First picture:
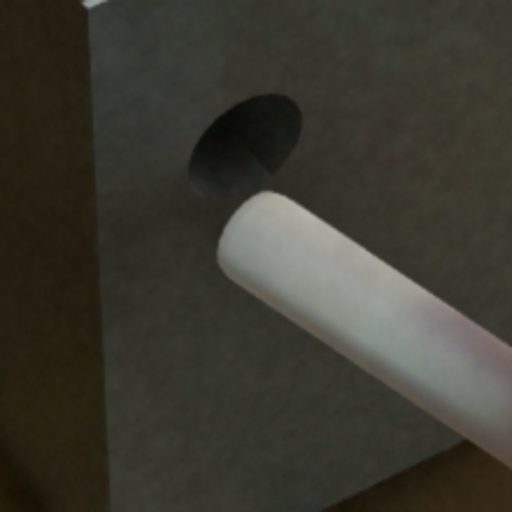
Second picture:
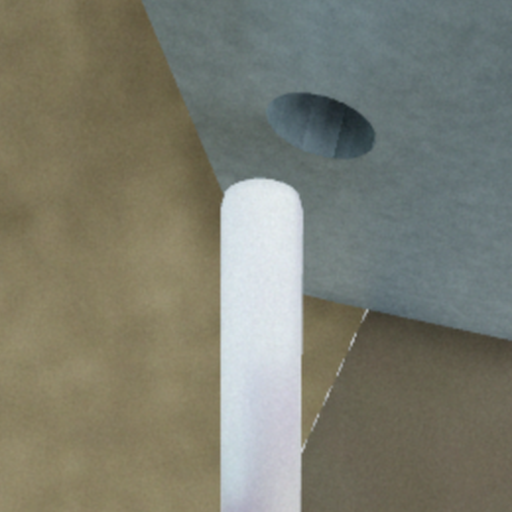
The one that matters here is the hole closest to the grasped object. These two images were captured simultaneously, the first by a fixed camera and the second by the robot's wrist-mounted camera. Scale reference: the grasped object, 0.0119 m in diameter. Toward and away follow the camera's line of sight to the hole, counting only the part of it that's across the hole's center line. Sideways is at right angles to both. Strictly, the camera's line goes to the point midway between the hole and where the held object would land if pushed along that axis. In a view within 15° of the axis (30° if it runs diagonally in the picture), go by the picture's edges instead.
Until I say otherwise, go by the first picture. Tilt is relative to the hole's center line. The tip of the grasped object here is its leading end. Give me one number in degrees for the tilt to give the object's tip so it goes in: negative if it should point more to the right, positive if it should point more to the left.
-14°
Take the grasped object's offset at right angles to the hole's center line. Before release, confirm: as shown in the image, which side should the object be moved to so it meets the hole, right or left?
Right
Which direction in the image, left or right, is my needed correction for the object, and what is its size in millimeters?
Right, 6.5 mm
